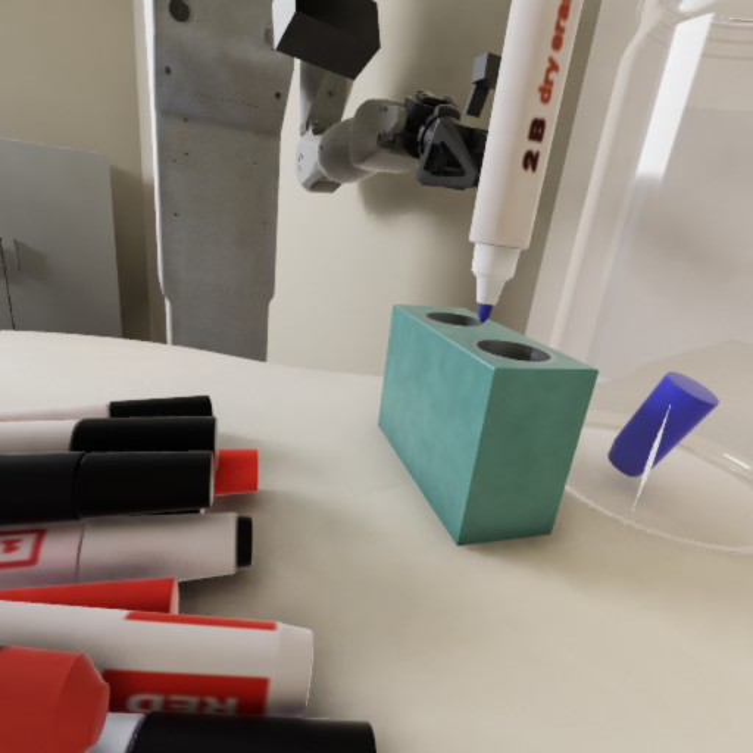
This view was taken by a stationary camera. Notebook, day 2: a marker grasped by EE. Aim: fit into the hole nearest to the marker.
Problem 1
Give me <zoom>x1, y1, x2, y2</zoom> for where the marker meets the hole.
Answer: <zoom>340, 140, 660, 460</zoom>
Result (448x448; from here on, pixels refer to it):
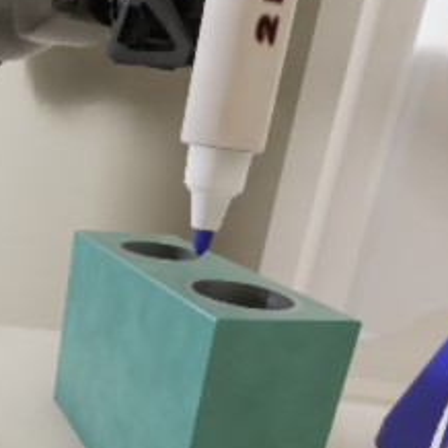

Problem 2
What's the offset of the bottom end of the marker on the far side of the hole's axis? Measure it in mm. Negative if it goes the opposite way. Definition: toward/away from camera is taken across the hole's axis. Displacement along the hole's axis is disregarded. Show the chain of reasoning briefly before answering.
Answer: Leading end at (199, 254), hole at (242, 294)
Gap along the axis ≈ 5.6 mm
Pushed straight in, it lands at (194, 279)
Its miss has a component of 6.3 px further from the camera
Scale that way ≈ 1.03 px/mm
Offset = 6.3 / 1.03 = 6.1 mm
Answer: 6.1

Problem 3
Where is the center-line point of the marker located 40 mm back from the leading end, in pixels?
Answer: (238, 62)

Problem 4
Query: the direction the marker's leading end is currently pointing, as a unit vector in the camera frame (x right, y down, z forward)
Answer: [-0.12, 0.94, 0.33]

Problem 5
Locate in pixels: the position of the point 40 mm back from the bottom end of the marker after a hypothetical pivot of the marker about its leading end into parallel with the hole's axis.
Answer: (237, 61)
